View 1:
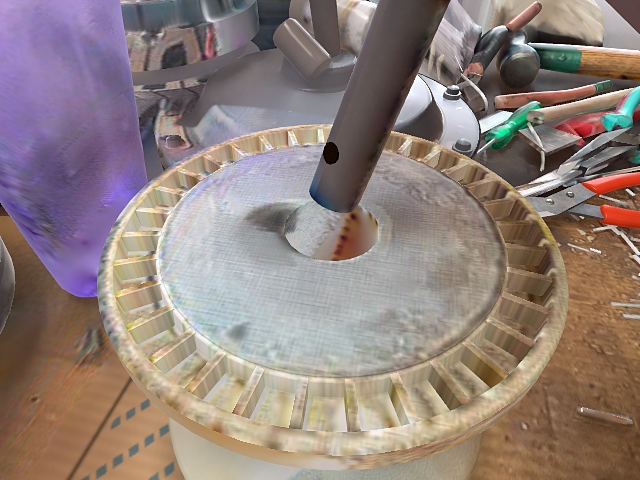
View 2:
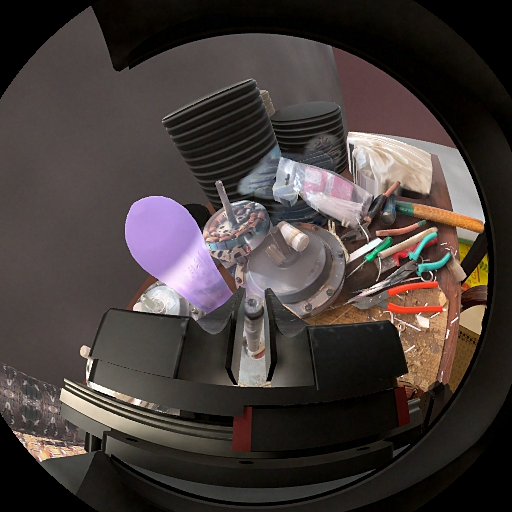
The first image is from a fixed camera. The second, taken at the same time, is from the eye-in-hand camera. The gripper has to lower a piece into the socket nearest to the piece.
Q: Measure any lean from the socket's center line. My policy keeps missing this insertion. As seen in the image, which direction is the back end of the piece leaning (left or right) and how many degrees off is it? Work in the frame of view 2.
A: Right, 19 degrees
